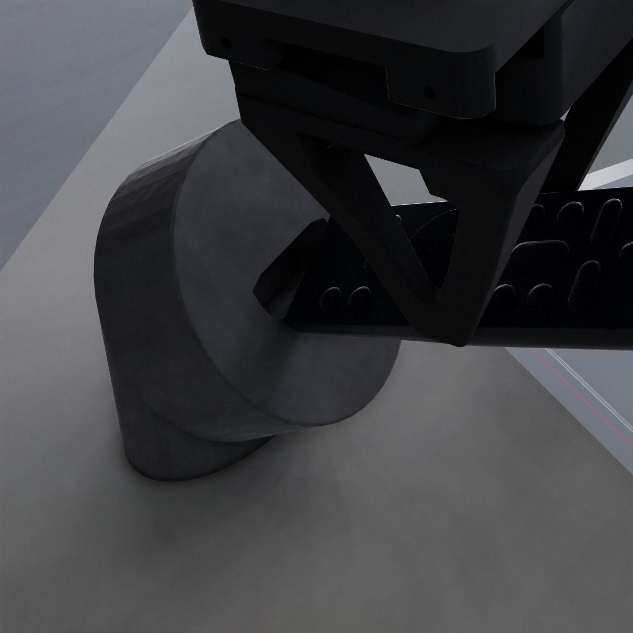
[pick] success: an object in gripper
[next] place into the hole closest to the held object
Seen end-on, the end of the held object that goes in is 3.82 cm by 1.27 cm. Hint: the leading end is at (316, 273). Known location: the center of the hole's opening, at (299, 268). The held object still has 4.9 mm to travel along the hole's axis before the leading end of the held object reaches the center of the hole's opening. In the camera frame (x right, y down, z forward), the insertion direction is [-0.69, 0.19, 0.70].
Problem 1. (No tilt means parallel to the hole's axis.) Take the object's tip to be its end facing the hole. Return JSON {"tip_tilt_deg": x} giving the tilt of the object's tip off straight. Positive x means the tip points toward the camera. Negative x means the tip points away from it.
{"tip_tilt_deg": -2.9}
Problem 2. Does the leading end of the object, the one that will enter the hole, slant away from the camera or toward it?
away
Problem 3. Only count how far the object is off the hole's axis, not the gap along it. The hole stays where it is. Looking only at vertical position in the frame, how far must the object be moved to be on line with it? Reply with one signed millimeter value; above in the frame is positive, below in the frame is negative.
+2.9 mm
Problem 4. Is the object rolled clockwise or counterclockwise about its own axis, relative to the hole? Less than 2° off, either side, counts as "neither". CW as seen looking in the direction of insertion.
counterclockwise
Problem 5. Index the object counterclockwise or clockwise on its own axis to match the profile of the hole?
clockwise
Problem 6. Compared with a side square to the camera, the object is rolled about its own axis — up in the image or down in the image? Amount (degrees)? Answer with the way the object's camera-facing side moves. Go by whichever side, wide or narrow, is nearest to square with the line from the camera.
up, 33.1°
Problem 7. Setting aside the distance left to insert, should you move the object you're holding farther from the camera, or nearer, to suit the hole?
Nearer
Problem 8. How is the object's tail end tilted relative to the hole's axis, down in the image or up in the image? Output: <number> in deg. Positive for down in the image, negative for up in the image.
11.4
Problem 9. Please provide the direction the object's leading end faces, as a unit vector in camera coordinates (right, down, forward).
[-0.70, -0.01, 0.71]
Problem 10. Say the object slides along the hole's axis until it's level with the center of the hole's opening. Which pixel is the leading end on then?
(304, 276)
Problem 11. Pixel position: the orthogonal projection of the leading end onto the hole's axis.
(310, 264)
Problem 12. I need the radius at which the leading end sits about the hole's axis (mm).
3.1 mm
